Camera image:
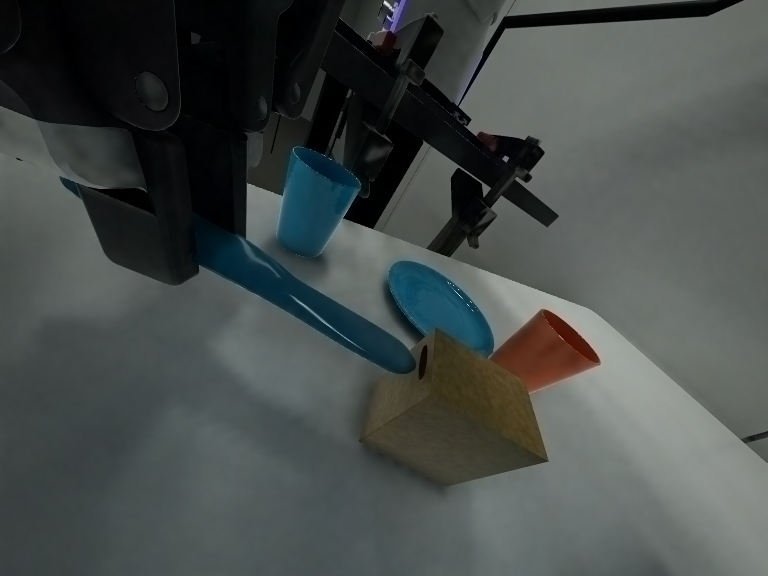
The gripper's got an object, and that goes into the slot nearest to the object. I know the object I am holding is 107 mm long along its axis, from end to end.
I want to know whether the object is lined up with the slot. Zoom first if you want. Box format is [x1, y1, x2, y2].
[300, 270, 470, 440]
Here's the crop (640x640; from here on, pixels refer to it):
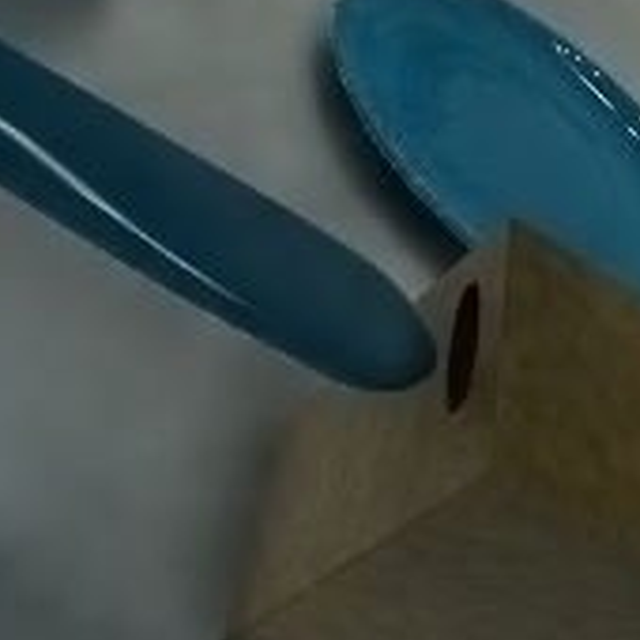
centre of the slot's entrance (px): (463, 343)
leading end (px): (430, 362)
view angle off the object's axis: 68 degrees
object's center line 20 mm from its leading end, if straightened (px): (229, 247)
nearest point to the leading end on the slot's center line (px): (441, 330)
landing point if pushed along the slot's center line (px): (453, 376)
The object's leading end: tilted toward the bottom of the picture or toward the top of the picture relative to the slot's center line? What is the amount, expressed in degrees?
0 degrees
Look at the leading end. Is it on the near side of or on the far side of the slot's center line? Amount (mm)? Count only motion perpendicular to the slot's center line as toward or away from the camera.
1.1 mm to the near side
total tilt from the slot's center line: 0 degrees
